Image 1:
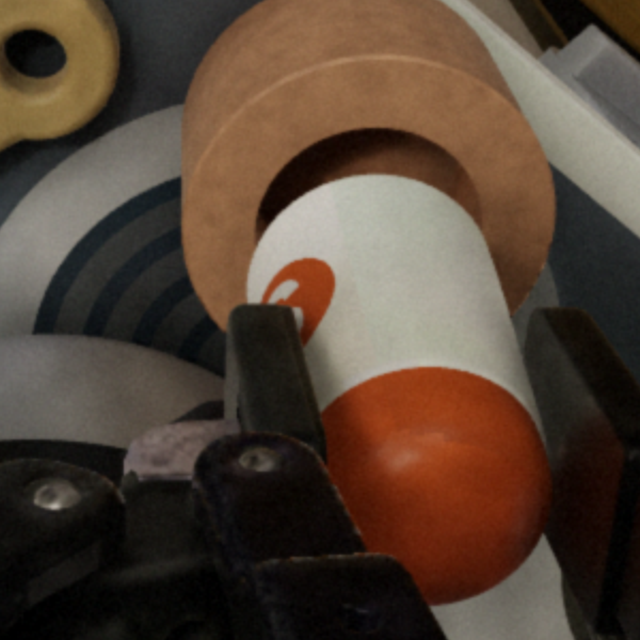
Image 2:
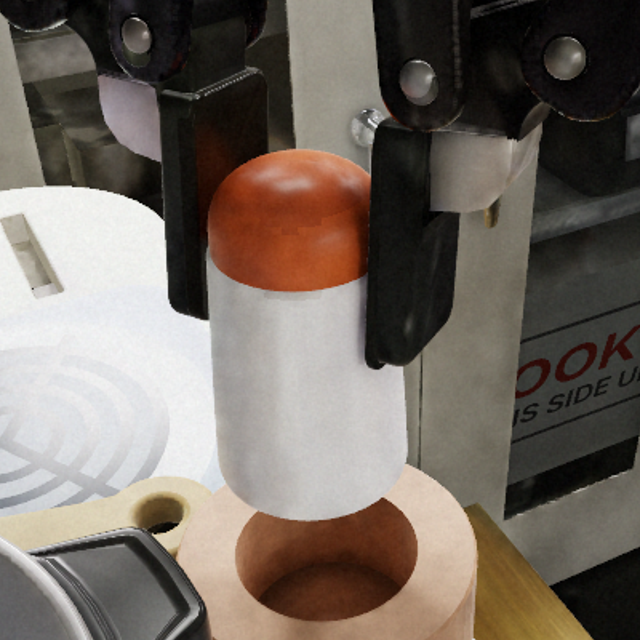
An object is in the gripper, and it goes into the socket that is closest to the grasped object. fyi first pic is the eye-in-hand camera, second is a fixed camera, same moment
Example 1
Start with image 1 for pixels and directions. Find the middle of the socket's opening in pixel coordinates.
(368, 232)
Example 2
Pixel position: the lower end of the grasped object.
(366, 278)
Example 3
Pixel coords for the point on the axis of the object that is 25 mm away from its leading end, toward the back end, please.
(392, 373)
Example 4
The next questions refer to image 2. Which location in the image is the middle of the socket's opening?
(326, 548)
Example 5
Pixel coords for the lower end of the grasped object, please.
(313, 459)
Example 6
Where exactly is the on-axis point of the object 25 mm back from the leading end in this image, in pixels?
(306, 349)
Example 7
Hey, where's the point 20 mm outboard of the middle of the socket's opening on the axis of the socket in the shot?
(320, 472)
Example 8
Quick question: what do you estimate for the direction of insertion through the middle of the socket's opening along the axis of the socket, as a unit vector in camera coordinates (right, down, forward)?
[0.03, 0.78, 0.63]
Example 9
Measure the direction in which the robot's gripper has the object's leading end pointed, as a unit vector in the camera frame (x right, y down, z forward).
[0.02, 0.78, 0.62]
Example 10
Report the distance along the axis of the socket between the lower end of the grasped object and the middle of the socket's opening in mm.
19.7 mm
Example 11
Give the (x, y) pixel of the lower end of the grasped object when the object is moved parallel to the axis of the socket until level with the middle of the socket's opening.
(319, 534)
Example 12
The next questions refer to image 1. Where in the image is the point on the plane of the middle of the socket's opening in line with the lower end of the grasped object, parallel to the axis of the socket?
(351, 215)
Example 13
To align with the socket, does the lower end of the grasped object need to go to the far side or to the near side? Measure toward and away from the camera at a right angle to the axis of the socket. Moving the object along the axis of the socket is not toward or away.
Far side
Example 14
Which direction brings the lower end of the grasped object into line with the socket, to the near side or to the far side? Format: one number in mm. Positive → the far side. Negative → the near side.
3.6
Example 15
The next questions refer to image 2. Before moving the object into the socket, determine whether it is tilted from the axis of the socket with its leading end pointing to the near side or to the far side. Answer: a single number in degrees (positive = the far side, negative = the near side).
0
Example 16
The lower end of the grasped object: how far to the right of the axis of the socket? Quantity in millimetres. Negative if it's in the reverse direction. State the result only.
-1.1
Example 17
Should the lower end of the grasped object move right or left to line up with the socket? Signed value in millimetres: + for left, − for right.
-1.1
